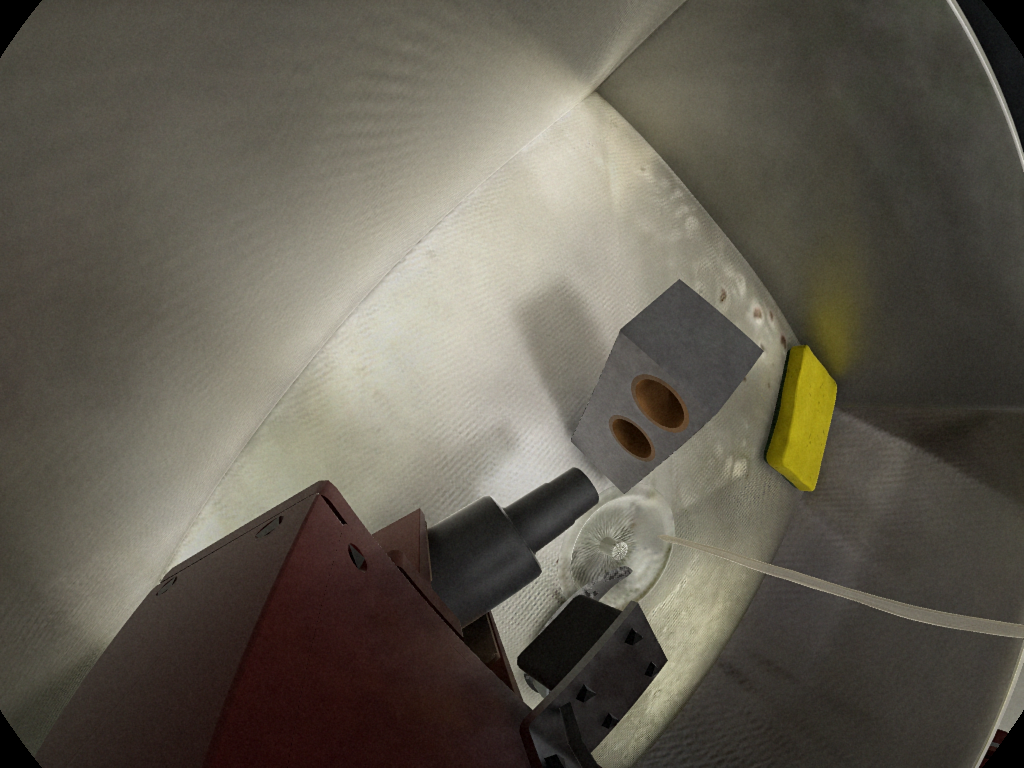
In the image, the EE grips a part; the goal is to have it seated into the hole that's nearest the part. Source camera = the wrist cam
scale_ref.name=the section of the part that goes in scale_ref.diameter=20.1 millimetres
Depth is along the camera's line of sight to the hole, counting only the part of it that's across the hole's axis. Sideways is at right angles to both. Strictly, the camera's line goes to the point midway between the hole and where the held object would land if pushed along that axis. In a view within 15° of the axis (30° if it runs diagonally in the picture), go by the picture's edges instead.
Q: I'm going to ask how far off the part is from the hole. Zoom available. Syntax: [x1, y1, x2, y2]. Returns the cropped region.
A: [380, 320, 720, 660]
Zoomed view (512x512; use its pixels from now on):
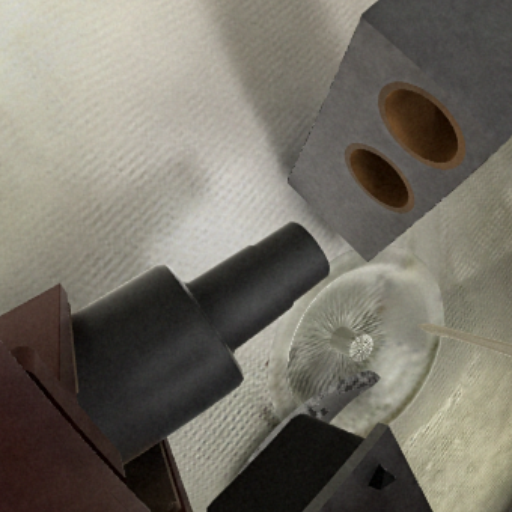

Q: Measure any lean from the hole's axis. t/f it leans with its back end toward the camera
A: false

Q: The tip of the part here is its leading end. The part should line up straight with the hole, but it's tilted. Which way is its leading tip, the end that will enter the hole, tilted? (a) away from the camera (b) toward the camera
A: b

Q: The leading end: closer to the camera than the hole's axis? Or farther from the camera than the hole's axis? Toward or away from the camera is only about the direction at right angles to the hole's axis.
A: closer

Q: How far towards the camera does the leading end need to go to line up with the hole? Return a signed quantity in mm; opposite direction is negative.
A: -8.5

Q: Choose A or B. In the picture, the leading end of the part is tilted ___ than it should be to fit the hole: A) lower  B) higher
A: A
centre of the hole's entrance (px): [378, 178]
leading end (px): [310, 247]
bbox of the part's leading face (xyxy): [290, 219, 332, 274]
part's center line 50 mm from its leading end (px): [146, 358]
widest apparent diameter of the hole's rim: 75 px
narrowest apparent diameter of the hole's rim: 35 px
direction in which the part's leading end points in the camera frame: [0.83, -0.51, 0.23]
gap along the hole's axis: 31.7 mm
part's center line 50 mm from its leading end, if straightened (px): [163, 380]
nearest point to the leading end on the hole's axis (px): [303, 253]
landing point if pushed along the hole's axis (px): [388, 169]
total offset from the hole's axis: 8.5 mm
